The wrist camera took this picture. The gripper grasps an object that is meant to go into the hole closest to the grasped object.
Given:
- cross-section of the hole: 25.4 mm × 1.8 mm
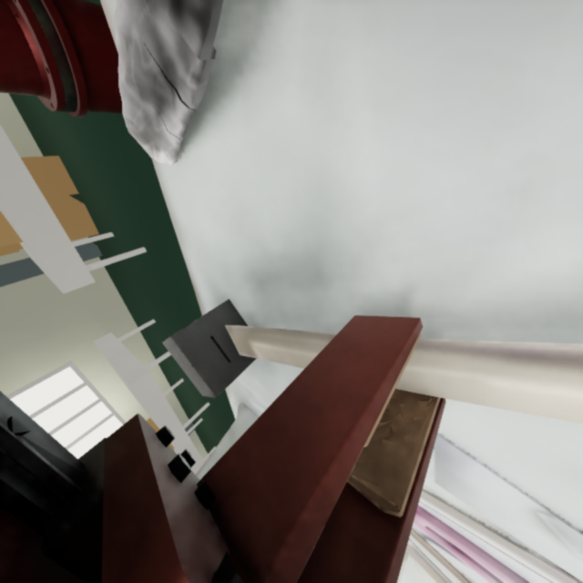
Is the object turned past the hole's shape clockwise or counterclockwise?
clockwise
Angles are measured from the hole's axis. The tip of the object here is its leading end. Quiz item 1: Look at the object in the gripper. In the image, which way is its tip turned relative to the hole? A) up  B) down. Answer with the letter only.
A
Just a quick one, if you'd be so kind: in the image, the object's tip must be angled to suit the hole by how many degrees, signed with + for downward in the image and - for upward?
+12.6°
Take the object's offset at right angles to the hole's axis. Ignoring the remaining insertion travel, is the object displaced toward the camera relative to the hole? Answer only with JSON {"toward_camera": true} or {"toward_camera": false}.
{"toward_camera": false}
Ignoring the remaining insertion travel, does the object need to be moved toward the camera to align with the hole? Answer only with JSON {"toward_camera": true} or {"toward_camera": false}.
{"toward_camera": true}
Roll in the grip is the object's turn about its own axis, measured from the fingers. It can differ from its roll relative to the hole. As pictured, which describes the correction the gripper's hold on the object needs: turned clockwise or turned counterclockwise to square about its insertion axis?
It needs to be turned counterclockwise.
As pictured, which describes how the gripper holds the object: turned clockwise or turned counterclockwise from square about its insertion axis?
It's held turned clockwise from square.
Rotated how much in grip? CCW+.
-6.6°
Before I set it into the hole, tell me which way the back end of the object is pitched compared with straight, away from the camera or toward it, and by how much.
Away from the camera by 3.9°
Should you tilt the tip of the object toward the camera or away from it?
away
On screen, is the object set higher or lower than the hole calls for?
higher
